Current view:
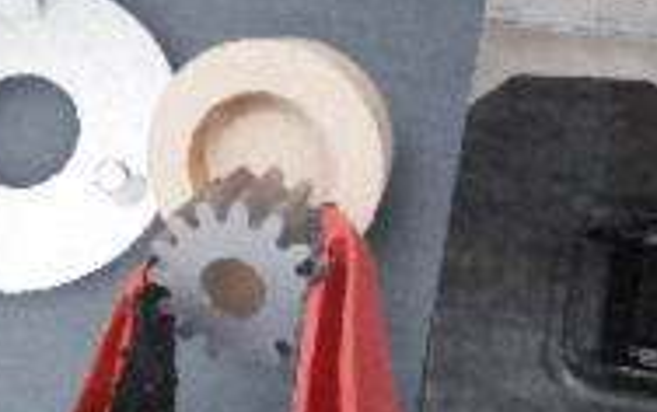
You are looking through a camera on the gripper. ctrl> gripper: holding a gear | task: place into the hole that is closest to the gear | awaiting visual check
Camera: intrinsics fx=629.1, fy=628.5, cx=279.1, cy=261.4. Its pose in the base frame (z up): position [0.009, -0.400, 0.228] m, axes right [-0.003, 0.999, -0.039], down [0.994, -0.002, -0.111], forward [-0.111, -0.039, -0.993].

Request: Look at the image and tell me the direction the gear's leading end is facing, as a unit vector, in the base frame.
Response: [-0.51, 0.27, -0.81]
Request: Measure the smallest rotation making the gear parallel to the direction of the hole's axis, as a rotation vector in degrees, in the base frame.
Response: [-4, -5, 1]
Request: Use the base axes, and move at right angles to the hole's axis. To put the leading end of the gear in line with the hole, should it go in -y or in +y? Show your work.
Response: Move right ≈ -9.4 mm, along [0.10, 0.98, 0.18]
Move down in the image ≈ -13.6 mm, along [0.89, -0.01, -0.45]
y: -9.4 × 0.98 + -13.6 × -0.01 = -9.1 mm
=> -y
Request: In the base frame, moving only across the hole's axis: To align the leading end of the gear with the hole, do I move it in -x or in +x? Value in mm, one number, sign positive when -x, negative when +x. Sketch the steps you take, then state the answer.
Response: Move right ≈ -9.4 mm, along [0.10, 0.98, 0.18]
Move down in the image ≈ -13.6 mm, along [0.89, -0.01, -0.45]
x: -9.4 × 0.1 + -13.6 × 0.89 = -13.0 mm
=> 13.0
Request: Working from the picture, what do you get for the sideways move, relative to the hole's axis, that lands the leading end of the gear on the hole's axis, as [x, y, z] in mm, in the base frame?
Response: [-13.1, -9.0, 4.4]
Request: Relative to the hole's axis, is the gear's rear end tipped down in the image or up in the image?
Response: down
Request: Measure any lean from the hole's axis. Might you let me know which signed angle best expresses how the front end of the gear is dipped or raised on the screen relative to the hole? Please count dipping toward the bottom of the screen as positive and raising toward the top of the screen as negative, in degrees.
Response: -6°
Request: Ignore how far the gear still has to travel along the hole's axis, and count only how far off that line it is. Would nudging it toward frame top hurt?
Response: No
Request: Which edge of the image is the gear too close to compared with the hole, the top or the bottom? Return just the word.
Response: bottom
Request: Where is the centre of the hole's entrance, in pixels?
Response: (258, 169)
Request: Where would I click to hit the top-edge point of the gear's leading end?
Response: (265, 162)
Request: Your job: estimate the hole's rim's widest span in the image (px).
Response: 154 px
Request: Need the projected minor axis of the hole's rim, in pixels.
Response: 143 px
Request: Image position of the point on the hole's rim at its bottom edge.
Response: (259, 242)
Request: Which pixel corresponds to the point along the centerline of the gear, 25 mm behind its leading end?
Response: (233, 287)
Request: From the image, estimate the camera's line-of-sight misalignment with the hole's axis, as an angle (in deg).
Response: 20°
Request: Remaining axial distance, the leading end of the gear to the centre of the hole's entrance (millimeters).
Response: Hard to tell at this size: probably 14 to 33 mm. A closer look would help.
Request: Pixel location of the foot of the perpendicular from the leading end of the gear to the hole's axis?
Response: (232, 189)
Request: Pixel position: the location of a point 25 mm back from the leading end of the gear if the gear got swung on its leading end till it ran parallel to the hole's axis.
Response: (239, 278)
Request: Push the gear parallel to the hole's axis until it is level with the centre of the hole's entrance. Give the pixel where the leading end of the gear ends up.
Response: (290, 217)
